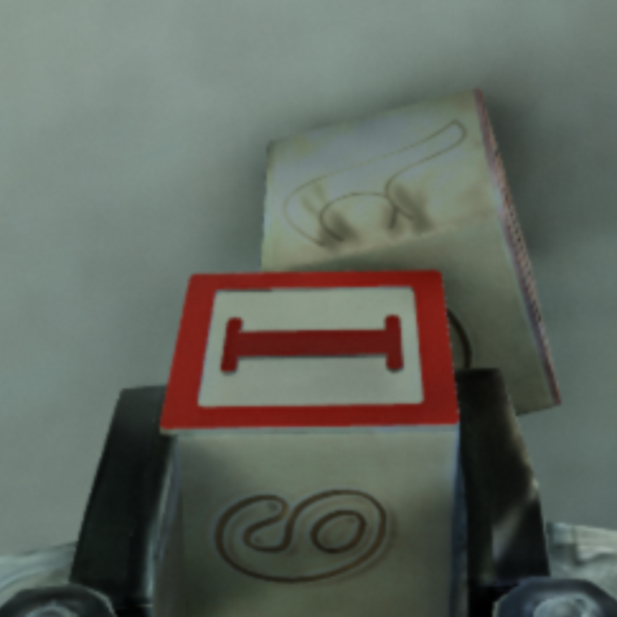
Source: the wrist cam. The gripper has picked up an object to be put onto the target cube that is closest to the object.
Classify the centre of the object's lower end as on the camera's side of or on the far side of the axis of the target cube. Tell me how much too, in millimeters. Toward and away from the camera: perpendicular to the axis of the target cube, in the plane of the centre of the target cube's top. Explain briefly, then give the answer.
Leading end at [315, 379], target cube at [415, 343]
Gap along the axis ≈ 2.4 mm
Pushed straight on, it lands at [315, 366]
Its miss has a component of 18.2 px away from the camera
Scale that way ≈ 6.51 px/mm
Offset = 18.2 / 6.51 = 2.8 mm
=> 2.8 mm to the far side
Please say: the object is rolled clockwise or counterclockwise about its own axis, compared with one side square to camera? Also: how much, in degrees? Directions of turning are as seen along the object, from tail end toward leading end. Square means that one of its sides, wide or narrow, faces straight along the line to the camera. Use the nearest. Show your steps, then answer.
Across its leading end, its midline runs from [193, 379] to [437, 379]
Square to the camera, that would run from [193, 378] to [437, 380]
So it's rolled about 1° counterclockwise
=> 1 deg counterclockwise
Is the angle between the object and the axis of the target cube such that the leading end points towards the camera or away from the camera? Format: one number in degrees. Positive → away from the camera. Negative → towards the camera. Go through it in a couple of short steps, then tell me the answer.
Leading end at [315, 379]
20 mm back along its center line: [314, 489]
If it were straight, that would be at [315, 500]
The difference has a component of 11.4 px towards the camera
At about 6.96 px/mm, that's 11.4 / 6.96 = 1.6 mm
Its tail end leans asin(1.6 / 20) = 5° that way, so its leading end points away from the camera
=> 5
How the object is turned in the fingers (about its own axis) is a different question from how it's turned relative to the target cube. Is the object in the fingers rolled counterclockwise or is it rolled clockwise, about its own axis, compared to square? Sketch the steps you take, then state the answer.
Across its leading end, its midline runs from [193, 379] to [437, 379]
Square in the fingers, that would run from [194, 382] to [437, 376]
So it's rolled about 2° clockwise
=> Clockwise
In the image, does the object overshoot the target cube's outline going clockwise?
Yes.
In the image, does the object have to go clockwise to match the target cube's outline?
No.
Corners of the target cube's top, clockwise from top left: [258, 274], [508, 211], [564, 409], [331, 462]
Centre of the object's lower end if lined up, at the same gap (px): [416, 356]
